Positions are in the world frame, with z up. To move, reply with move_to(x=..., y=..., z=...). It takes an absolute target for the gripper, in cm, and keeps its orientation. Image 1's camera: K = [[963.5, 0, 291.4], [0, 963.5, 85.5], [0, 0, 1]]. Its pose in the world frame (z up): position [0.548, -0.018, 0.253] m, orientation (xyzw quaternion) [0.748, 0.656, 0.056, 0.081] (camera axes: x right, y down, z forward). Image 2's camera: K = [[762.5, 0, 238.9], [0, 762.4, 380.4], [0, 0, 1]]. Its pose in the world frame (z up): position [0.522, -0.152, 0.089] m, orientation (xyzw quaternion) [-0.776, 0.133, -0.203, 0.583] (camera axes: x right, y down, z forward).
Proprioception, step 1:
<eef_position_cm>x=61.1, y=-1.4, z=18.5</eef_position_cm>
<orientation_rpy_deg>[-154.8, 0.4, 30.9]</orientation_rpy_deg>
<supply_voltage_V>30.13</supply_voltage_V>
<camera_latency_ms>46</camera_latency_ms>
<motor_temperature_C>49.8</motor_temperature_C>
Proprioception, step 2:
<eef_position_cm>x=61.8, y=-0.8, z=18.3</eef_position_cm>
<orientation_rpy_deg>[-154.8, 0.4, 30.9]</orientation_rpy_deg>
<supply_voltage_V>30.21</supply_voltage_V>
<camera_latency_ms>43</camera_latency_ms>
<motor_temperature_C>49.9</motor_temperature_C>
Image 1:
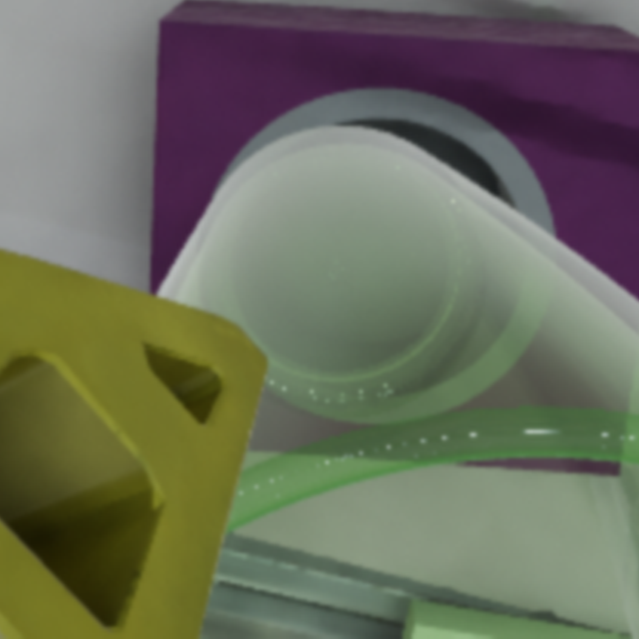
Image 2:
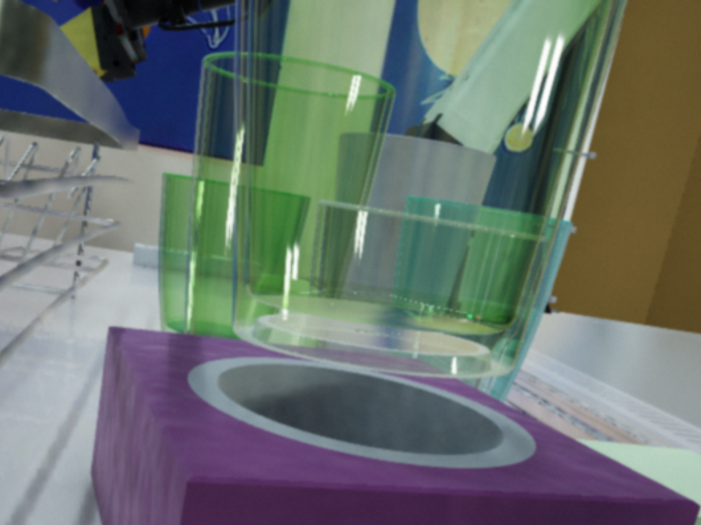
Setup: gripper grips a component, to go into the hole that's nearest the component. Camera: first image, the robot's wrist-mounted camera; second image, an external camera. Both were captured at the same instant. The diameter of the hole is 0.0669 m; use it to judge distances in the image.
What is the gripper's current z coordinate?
18.3 cm
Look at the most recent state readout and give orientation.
[-154.8, 0.4, 30.9]
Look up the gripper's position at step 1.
x=61.1, y=-1.4, z=18.5
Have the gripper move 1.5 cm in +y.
move_to(x=61.8, y=0.7, z=18.3)
